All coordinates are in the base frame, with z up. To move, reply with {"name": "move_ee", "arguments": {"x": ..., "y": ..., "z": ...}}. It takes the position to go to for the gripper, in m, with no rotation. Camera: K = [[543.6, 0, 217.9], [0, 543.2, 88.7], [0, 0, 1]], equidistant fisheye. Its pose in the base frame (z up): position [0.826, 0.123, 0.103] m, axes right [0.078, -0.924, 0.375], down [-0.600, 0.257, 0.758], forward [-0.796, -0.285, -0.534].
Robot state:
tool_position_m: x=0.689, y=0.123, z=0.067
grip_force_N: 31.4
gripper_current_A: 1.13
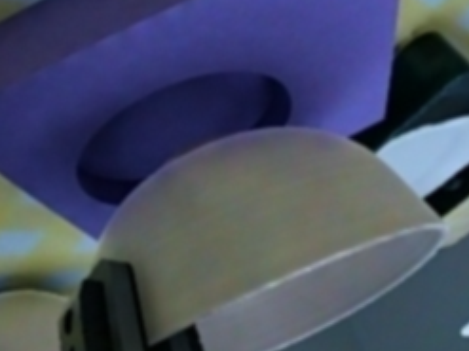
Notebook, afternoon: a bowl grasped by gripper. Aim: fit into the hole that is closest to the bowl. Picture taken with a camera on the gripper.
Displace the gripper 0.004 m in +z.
{"name": "move_ee", "arguments": {"x": 0.689, "y": 0.123, "z": 0.071}}
